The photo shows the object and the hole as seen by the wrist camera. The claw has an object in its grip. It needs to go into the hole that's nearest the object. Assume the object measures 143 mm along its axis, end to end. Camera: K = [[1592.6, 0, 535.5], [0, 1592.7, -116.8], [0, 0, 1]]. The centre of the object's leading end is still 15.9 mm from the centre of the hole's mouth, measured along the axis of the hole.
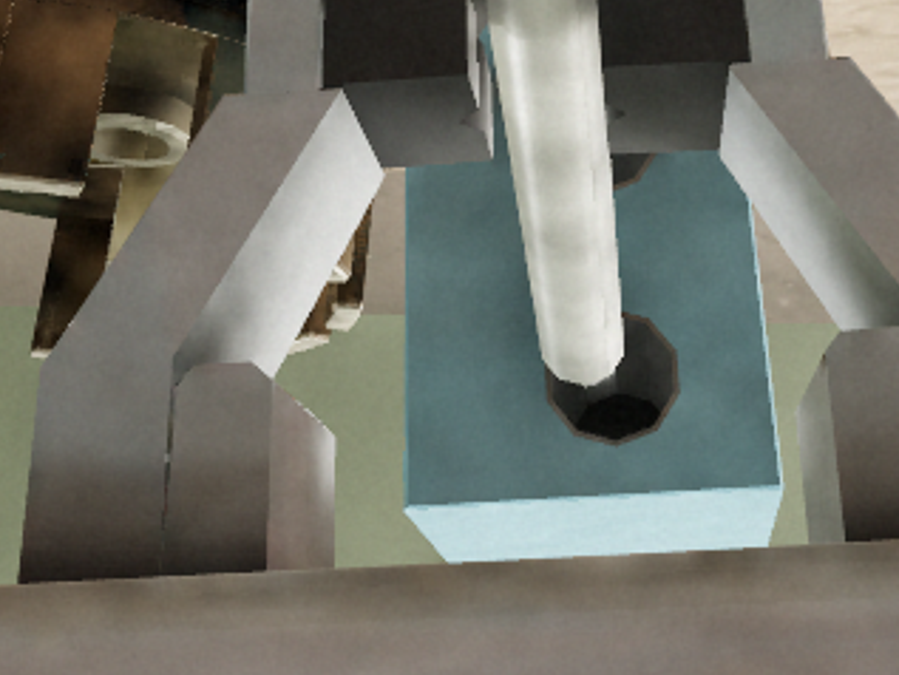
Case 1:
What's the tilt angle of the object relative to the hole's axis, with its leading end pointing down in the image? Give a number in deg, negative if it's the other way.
10
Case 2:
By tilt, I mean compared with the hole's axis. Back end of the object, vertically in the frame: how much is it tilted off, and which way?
10°, up
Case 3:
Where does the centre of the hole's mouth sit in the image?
(611, 375)
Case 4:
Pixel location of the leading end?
(582, 344)
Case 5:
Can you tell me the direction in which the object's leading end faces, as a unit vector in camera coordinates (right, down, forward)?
[0.07, 0.66, 0.75]
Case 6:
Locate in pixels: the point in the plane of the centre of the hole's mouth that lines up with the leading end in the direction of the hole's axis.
(589, 381)
